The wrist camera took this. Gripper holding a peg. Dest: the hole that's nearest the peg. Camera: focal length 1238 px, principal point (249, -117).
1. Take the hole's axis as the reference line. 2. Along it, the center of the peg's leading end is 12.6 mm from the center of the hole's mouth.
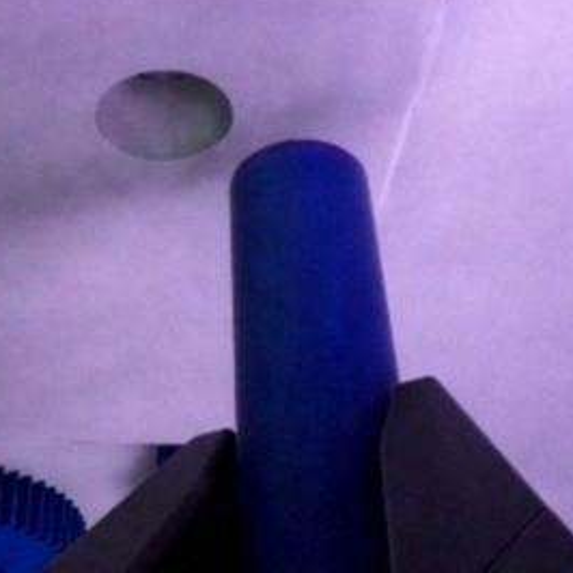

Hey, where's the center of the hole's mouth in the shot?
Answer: (164, 118)
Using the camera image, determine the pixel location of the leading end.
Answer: (298, 186)
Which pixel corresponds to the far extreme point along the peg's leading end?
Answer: (298, 234)
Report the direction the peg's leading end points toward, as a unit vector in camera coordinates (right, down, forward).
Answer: [-0.03, -0.54, 0.84]
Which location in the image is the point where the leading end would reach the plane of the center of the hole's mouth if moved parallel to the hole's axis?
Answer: (290, 102)
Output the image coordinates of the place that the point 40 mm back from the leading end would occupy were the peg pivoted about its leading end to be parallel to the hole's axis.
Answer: (334, 553)
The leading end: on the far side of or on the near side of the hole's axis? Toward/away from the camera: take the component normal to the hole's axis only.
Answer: near side
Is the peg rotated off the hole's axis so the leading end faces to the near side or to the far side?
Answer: far side
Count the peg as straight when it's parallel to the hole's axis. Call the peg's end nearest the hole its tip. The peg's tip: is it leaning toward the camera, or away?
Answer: away
